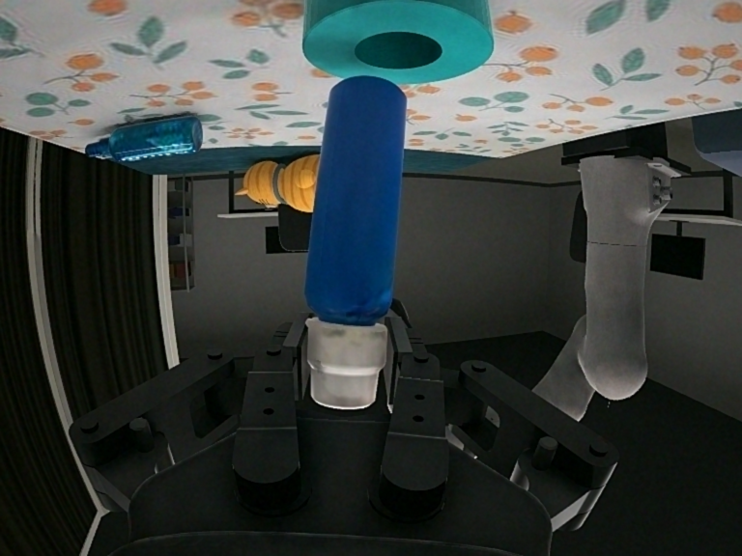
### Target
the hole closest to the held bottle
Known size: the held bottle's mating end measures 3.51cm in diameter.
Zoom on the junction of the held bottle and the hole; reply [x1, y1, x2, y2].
[130, 0, 590, 460]
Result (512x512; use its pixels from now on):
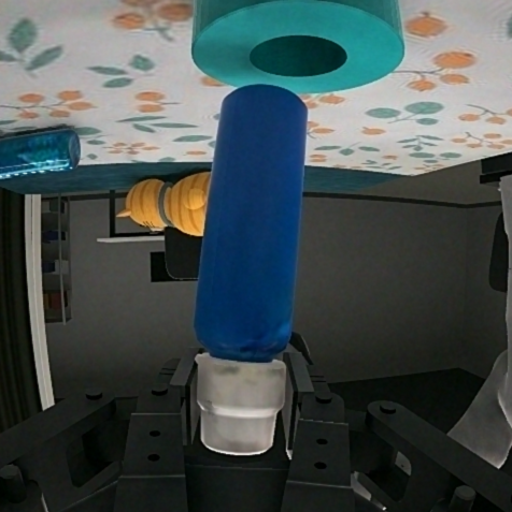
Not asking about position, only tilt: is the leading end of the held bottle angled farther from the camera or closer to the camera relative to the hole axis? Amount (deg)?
11° farther
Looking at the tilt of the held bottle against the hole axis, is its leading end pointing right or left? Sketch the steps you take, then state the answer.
Leading end at (265, 104)
50 mm back along its center line: (252, 220)
If it were straight, that would be at (266, 224)
The difference has a component of 11.9 px left
At about 2.61 px/mm, that's 11.9 / 2.61 = 4.6 mm
Its back end leans asin(4.6 / 50) = 5° that way, so its leading end points right
So: right
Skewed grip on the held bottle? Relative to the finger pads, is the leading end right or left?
right
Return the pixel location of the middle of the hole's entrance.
(298, 58)
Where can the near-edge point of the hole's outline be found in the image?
(299, 35)
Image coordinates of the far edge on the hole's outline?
(296, 76)
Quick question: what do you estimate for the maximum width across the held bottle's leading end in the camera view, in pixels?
82
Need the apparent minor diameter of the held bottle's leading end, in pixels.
40
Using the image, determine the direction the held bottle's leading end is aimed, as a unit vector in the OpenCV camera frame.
[0.09, -1.00, 0.03]
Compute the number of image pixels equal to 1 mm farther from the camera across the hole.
1.0
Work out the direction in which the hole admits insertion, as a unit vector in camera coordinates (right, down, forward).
[-0.01, -0.99, -0.15]
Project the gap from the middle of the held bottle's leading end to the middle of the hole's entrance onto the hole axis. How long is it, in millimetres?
22.3 mm
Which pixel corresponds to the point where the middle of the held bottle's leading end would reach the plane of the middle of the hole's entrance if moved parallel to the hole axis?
(264, 57)
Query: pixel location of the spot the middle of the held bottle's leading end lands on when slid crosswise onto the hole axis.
(299, 105)
